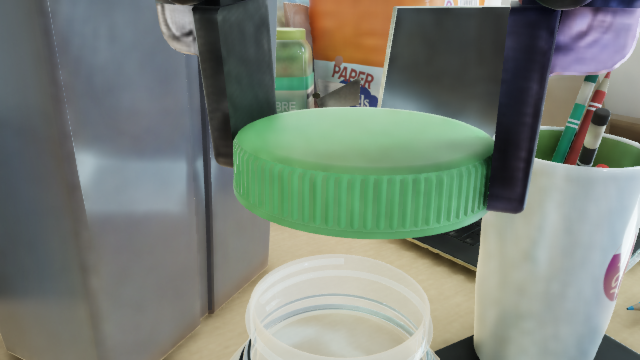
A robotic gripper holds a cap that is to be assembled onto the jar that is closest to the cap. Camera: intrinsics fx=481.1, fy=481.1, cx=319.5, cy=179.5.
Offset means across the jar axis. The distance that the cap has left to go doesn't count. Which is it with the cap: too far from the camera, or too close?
Too close to the camera, 2.4 mm.

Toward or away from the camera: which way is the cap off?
Toward the camera

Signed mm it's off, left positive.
-4.5 mm

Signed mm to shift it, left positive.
4.5 mm

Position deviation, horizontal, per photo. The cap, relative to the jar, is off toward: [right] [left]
Right
